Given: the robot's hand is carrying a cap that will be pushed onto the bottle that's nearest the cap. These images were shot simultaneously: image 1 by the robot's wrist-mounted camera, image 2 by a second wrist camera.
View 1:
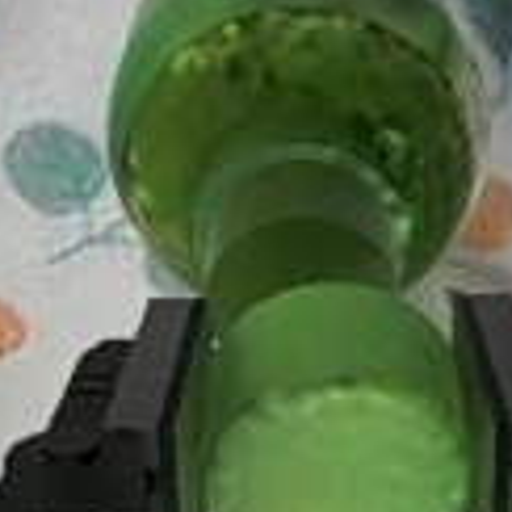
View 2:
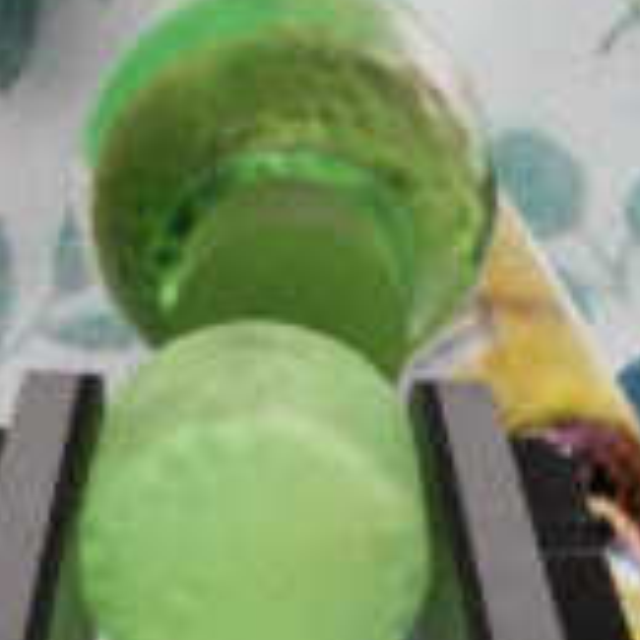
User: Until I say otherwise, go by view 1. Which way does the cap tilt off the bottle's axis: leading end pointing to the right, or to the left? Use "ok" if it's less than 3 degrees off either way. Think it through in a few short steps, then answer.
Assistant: Leading end at [331, 389]
10 mm back along its center line: [335, 442]
If it were straight, that would be at [334, 441]
The difference has a component of 1.0 px to the right
At about 9.16 px/mm, that's 1.0 / 9.16 = 0.1 mm
Its back end leans asin(0.1 / 10) = 1° that way, so its leading end points to the left
Answer: ok
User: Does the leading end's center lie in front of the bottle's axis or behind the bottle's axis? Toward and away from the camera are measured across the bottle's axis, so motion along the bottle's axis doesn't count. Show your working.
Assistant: View 1: leading end at [331, 389], bottle at [302, 305]
View 2: leading end at [257, 467], bottle at [289, 337]
Let g be the gap along the axis, d the offset away from view 1's camera, and s the offset to the right in view 1
s ≈ 3.2 mm
In view 1 it looks 9.9 mm out along the axis: 0.52 g + 0.85 d - 0.01 s = 9.9
In view 2 it looks 11.9 mm out along the axis: 0.41 g - 0.91 d - 0.05 s = 11.9
Solving: g = 23.5 mm, d = -2.7 mm
Answer: In front
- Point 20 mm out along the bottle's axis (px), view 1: [304, 393]
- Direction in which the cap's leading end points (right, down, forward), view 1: [-0.06, -0.42, 0.91]
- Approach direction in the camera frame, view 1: [-0.05, -0.41, 0.91]
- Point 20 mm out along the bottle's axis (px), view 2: [292, 424]
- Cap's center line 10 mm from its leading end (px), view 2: [254, 525]
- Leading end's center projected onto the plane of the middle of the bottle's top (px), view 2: [260, 359]
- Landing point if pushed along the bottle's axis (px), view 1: [326, 286]
